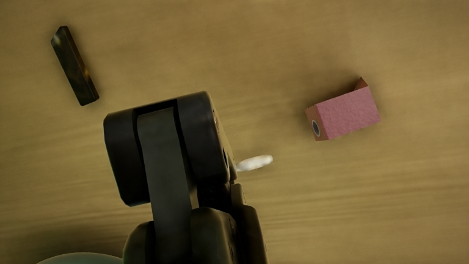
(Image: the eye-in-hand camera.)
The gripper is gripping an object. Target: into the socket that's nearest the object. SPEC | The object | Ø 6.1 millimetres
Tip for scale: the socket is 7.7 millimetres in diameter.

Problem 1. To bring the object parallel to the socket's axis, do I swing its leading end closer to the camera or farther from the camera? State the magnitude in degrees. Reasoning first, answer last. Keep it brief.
If it were straight, the object would be seen about 82° from end-on
It's seen about 82° from end-on
Its back end leans 82 - 82 = 0°
Answer: 0°
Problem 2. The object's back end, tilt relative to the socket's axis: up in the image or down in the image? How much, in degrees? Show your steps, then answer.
Leading end at (272, 157)
10 mm back along its center line: (254, 162)
If it were straight, that would be at (255, 164)
The difference has a component of 1.2 px up in the image
At about 1.89 px/mm, that's 1.2 / 1.89 = 0.6 mm
Its back end leans asin(0.6 / 10) = 3° that way, so its leading end points down in the image
Answer: up, 3°
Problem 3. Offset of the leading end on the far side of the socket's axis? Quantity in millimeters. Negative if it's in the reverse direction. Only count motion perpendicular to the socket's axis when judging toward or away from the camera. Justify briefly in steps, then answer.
Leading end at (272, 157), socket at (315, 128)
Gap along the axis ≈ 25.5 mm
Pushed straight in, it lands at (317, 142)
Its miss has a component of 3.6 px farther from the camera
Scale that way ≈ 0.54 px/mm
Offset = 3.6 / 0.54 = 6.7 mm
Answer: 6.7
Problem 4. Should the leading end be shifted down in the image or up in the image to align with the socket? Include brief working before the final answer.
Leading end at (272, 157), socket at (315, 128)
Gap along the axis ≈ 25.5 mm
Pushed straight in, it lands at (317, 142)
Its miss has a component of 13.5 px down in the image
Scale that way ≈ 1.9 px/mm
Offset = 13.5 / 1.9 = 7.1 mm
Answer: up
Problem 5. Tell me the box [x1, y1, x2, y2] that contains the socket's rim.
[312, 121, 319, 135]
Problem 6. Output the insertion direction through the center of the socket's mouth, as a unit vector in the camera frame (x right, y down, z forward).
[0.94, -0.33, 0.07]
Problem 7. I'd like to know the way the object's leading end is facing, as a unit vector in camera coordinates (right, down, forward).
[0.96, -0.27, 0.05]
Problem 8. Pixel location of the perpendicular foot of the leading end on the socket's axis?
(269, 144)
